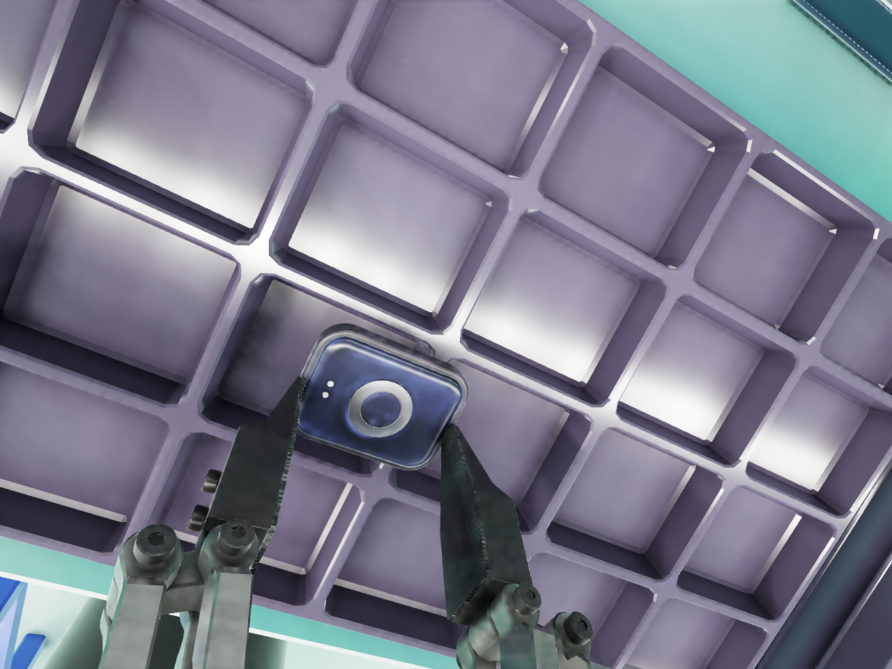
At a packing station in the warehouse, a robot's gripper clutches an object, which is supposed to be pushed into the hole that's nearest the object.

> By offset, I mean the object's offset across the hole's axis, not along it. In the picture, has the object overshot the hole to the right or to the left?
It has overshot to the right.
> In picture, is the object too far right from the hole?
Yes
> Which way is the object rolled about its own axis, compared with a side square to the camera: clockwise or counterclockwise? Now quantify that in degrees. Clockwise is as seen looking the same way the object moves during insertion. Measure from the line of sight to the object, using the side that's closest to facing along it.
Clockwise, 33 deg
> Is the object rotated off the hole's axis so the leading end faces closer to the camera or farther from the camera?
Closer
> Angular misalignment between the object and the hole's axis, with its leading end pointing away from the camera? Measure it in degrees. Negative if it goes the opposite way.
-7
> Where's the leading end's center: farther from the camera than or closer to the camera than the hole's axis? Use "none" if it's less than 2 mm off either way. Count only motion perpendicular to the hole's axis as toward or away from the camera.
none
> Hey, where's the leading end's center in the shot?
(378, 394)
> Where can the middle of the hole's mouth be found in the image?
(320, 381)
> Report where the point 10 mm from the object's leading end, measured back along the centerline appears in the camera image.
(380, 408)
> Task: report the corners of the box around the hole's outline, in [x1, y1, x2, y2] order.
[192, 267, 440, 481]
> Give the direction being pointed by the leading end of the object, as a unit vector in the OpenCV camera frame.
[-0.18, -0.35, 0.92]
